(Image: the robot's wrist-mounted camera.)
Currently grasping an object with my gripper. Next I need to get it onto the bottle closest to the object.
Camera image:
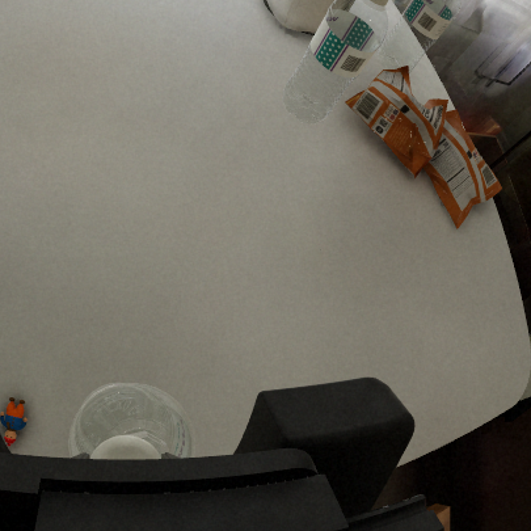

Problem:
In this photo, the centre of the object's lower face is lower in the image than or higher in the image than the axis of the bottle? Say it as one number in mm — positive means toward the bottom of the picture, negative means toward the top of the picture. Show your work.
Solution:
Leading end at [125, 469], bottle at [142, 460]
Gap along the axis ≈ 4.5 mm
Pushed straight on, it lands at [124, 467]
Its miss has a component of 6.5 px toward the bottom of the picture
Scale that way ≈ 2.34 px/mm
Offset = 6.5 / 2.34 = 2.8 mm
Final answer: 2.8
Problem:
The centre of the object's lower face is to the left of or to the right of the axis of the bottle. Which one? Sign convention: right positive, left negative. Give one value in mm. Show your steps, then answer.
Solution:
Leading end at [125, 469], bottle at [142, 460]
Gap along the axis ≈ 4.5 mm
Pushed straight on, it lands at [124, 467]
Its miss has a component of 17.9 px left
Scale that way ≈ 2.53 px/mm
Offset = 17.9 / 2.53 = 7.1 mm
Final answer: -7.1
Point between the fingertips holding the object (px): [122, 461]
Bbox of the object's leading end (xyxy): [88, 434, 162, 503]
